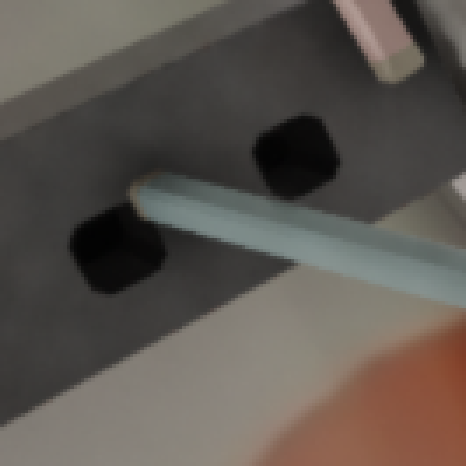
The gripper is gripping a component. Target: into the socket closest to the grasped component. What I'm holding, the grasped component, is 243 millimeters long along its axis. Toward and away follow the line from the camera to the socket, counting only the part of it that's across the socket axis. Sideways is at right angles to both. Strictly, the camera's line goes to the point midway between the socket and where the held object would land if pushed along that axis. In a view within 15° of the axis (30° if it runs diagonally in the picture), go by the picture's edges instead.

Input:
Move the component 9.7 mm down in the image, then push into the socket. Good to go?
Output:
No. Swing the component's tail end 3 degrees down in the image and 5 degrees closer to the camera, pivoting on its leading end. Then make that move, and slide it straight in.

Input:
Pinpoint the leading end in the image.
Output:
(151,194)

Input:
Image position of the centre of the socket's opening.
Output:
(118,248)

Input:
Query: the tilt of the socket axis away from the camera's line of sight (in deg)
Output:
16 degrees

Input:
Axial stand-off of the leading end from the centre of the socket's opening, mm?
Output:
1.0 mm

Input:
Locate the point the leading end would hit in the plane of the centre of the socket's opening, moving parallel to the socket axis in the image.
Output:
(150,193)

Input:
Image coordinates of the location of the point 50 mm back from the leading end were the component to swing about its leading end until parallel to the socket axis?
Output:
(251,235)

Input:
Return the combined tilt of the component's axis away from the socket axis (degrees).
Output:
6 degrees
